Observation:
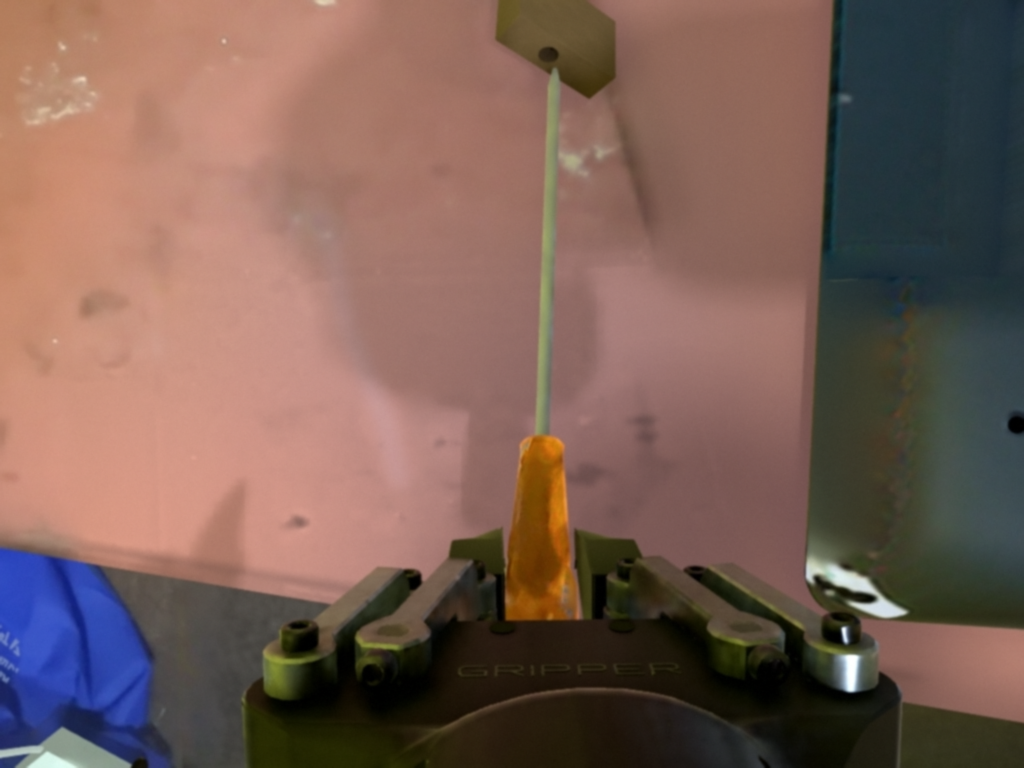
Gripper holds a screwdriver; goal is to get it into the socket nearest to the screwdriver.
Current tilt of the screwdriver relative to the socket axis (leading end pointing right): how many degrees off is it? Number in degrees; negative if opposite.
0

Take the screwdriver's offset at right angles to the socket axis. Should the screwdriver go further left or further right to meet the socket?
left

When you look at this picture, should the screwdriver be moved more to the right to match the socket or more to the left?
left

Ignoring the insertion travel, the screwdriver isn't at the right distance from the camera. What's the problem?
It's too close to the camera.

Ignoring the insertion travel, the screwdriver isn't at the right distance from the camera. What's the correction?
Move it farther from the camera.
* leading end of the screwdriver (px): [554, 69]
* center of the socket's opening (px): [548, 54]
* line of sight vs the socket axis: 44 degrees
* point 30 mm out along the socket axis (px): [545, 120]

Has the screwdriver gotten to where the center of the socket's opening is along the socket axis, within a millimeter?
no
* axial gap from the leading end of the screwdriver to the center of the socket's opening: 8.4 mm
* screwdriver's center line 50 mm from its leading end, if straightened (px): [550, 184]
